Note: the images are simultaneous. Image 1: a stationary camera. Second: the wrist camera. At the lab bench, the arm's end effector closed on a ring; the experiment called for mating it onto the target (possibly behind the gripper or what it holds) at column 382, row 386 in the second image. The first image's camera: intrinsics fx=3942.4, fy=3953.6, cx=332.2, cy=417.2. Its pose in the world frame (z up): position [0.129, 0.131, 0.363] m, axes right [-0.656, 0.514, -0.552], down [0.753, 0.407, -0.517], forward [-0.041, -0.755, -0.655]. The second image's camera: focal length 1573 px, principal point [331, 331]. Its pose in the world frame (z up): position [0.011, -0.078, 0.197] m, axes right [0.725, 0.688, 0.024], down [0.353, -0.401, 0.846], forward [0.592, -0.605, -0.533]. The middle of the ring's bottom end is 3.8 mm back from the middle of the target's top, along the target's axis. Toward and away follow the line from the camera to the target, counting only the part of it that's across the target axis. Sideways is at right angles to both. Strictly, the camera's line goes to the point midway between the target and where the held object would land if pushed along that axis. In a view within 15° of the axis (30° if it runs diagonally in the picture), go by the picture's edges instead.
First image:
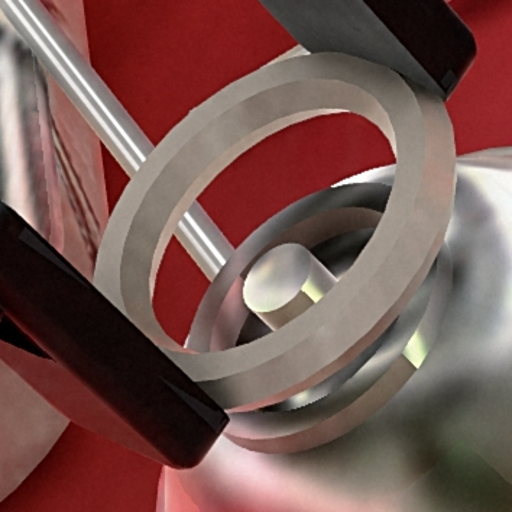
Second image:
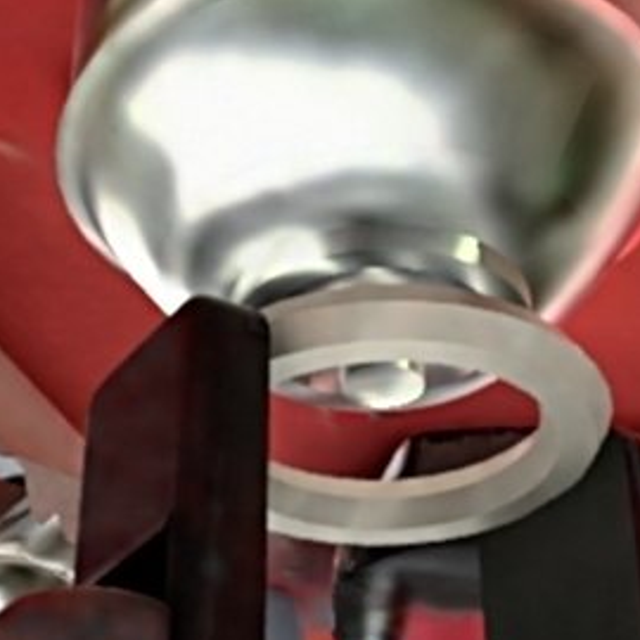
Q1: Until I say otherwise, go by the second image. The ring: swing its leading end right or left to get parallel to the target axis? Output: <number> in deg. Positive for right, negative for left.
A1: -1
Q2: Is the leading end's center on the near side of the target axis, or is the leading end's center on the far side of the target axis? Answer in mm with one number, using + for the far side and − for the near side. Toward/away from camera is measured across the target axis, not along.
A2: -4
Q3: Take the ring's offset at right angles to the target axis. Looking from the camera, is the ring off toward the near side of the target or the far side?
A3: Near side
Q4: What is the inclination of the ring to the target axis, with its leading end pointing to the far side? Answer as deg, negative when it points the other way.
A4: +1
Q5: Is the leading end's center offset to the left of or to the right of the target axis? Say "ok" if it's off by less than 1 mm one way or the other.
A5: ok
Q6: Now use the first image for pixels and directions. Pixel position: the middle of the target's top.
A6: [276, 277]
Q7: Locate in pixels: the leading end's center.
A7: [287, 246]
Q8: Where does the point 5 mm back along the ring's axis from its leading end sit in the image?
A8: [259, 217]
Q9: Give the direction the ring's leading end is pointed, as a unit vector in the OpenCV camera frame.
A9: [0.54, 0.53, 0.66]
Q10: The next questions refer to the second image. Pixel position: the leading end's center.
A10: [385, 401]
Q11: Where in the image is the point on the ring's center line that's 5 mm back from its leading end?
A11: [386, 448]
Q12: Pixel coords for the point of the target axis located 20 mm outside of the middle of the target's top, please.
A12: [391, 578]
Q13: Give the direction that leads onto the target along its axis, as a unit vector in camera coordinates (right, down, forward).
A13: [-0.02, -0.85, 0.53]
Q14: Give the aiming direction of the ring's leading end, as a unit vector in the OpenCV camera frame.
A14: [-0.01, -0.84, 0.55]
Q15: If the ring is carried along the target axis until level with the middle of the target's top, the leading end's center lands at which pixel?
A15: [383, 366]
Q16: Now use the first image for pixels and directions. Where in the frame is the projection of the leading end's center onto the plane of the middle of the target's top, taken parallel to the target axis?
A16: [309, 267]
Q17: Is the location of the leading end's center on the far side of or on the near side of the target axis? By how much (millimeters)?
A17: 3 mm to the near side
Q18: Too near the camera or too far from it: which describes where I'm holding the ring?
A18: Too near the camera.
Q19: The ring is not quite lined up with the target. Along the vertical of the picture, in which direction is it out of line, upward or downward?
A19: Upward
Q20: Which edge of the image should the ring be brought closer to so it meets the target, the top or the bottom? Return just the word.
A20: bottom
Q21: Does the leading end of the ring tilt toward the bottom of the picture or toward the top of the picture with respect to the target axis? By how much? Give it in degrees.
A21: 1° down
